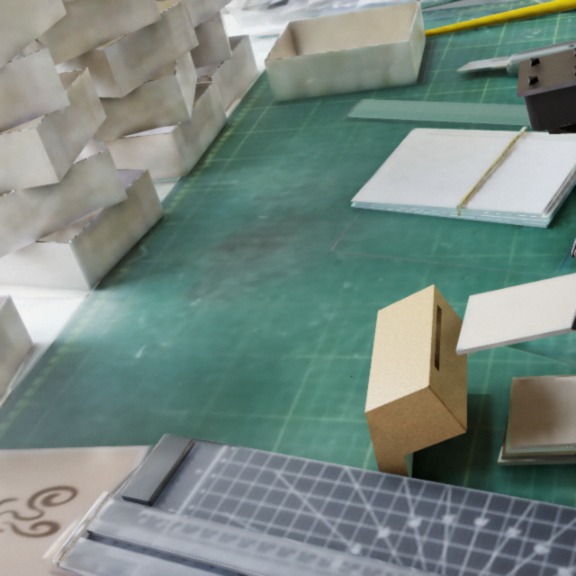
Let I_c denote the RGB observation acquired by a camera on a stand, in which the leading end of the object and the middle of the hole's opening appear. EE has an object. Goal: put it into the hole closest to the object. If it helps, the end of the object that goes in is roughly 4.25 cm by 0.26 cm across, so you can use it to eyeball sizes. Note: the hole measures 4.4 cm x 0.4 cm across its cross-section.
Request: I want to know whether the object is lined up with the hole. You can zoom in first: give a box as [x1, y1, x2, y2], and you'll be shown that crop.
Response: [366, 210, 576, 420]
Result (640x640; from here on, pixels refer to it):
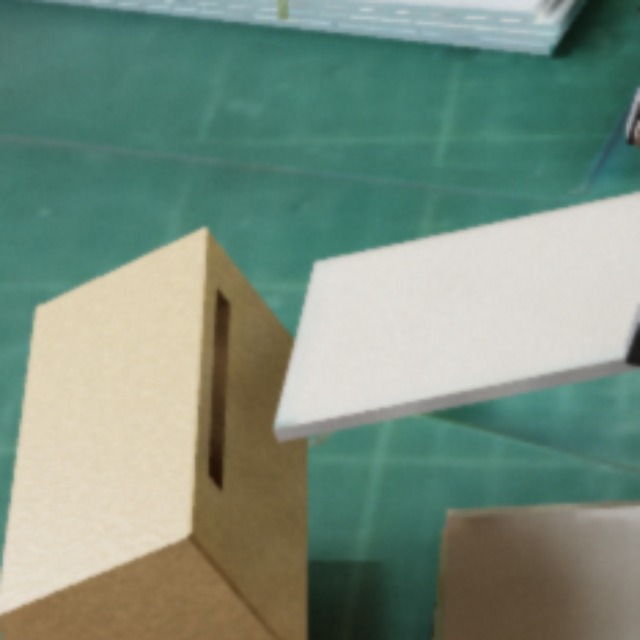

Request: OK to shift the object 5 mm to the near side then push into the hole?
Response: No. Swing the object's rear end 12 degrees toward the top of the picture and 2 degrees to the near side, pivoting on its leading end. Twist it 6 degrees counterclockwise, as seen from its rear end. Then make that move, and push it straight in.

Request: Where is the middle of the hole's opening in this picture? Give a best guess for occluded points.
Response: (219, 385)

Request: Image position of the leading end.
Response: (293, 349)

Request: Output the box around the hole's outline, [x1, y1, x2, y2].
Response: [207, 286, 230, 492]

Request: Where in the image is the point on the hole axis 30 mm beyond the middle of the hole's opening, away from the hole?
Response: (396, 306)

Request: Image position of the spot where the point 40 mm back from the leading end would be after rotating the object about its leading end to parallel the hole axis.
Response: (536, 241)

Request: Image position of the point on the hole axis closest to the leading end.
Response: (283, 356)

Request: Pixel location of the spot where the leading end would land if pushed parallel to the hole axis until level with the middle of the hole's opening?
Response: (229, 377)
